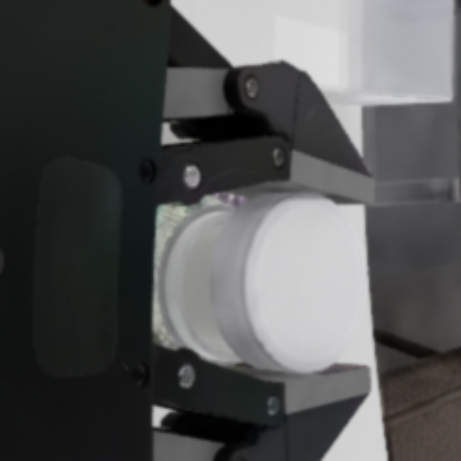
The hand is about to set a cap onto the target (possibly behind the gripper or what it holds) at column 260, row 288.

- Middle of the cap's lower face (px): (276, 281)
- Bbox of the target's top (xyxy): [205, 217, 308, 358]
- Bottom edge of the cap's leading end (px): (275, 370)
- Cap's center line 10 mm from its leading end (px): (306, 283)
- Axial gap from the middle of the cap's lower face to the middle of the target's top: 1.8 cm
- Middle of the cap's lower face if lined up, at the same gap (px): (309, 290)
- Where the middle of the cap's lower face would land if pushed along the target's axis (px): (227, 279)
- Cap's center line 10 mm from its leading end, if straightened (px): (306, 282)

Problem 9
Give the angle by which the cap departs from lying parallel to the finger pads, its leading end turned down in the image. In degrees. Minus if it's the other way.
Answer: 0

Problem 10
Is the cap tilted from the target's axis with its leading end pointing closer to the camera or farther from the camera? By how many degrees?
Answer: Closer, 1°

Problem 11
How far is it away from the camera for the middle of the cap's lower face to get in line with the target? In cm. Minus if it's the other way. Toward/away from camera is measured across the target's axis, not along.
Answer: 1.1

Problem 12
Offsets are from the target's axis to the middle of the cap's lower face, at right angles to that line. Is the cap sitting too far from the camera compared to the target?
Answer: No
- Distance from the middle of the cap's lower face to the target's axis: 1.1 cm
